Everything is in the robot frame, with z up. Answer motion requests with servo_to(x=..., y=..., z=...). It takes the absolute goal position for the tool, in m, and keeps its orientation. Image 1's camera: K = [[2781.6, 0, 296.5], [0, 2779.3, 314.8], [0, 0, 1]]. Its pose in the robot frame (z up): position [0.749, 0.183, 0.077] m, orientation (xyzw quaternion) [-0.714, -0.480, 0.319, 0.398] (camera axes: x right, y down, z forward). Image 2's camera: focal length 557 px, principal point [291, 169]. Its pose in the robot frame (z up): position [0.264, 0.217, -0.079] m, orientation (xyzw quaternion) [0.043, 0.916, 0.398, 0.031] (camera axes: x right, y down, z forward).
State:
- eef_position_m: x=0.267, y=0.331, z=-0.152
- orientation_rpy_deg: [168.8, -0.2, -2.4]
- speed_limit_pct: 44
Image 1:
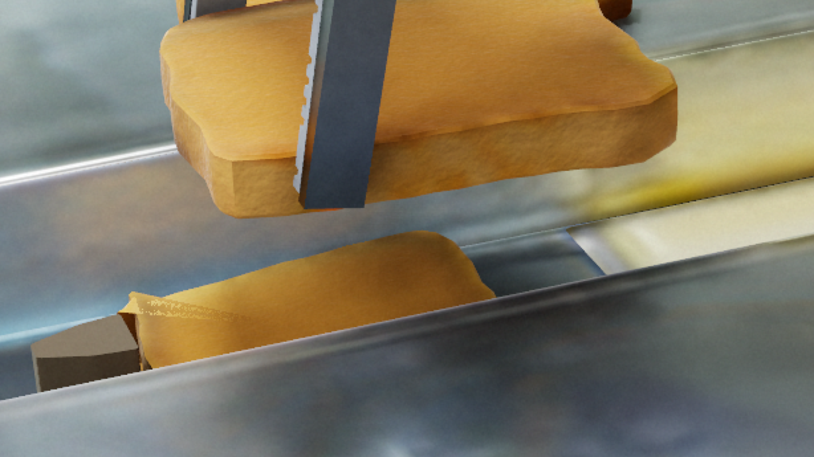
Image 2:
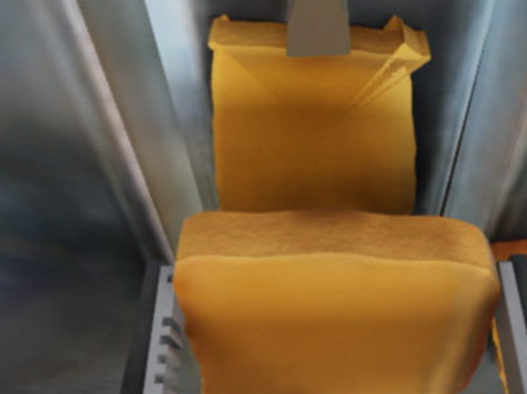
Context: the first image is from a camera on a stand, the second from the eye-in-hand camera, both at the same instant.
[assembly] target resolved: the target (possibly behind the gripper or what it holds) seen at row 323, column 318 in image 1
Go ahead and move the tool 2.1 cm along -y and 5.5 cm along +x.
servo_to(x=0.322, y=0.310, z=-0.152)
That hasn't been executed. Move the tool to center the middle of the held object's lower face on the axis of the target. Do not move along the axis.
servo_to(x=0.270, y=0.309, z=-0.152)
